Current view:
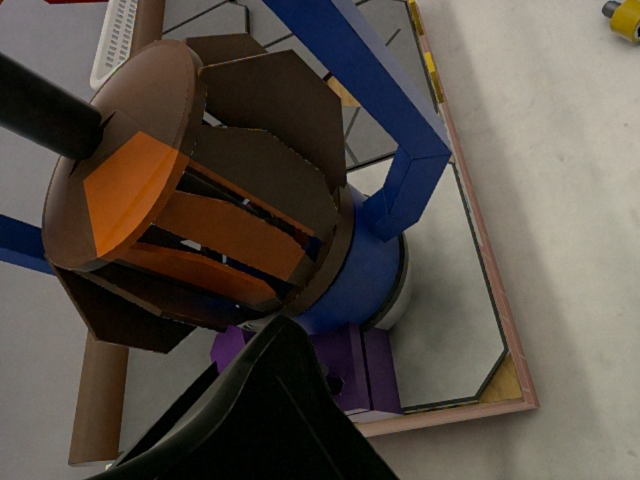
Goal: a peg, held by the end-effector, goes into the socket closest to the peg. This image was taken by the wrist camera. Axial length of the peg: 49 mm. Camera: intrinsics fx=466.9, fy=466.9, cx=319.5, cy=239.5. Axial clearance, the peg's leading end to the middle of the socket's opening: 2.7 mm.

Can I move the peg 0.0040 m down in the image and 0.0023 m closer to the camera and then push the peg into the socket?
Yes. It's already straight, so go ahead.
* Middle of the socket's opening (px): (332, 384)
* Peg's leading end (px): (325, 371)
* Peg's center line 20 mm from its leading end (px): (290, 363)
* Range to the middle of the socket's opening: 17.9 cm
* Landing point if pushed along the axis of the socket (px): (330, 372)
